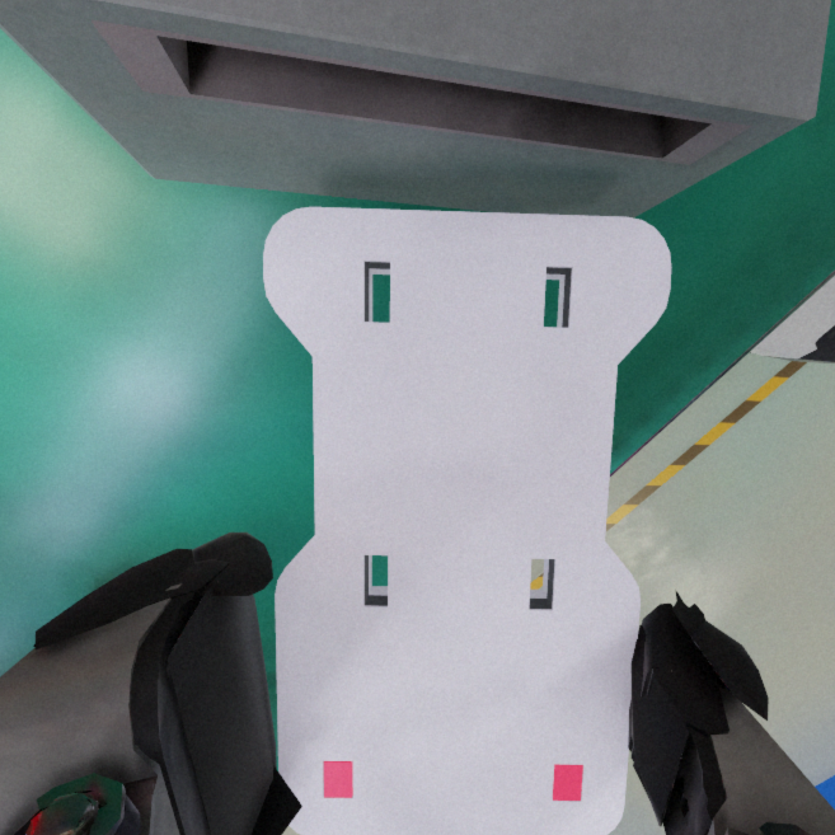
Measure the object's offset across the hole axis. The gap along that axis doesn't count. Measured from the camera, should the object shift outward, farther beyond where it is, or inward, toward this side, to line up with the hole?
Inward
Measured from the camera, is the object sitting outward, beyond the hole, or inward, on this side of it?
Outward
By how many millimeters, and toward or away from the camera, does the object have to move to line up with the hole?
17.4 mm toward the camera.
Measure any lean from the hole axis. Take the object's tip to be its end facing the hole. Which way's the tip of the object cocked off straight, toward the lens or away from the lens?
Away
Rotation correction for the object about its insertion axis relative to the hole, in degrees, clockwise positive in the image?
+11.6
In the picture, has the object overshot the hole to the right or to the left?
It has overshot to the right.
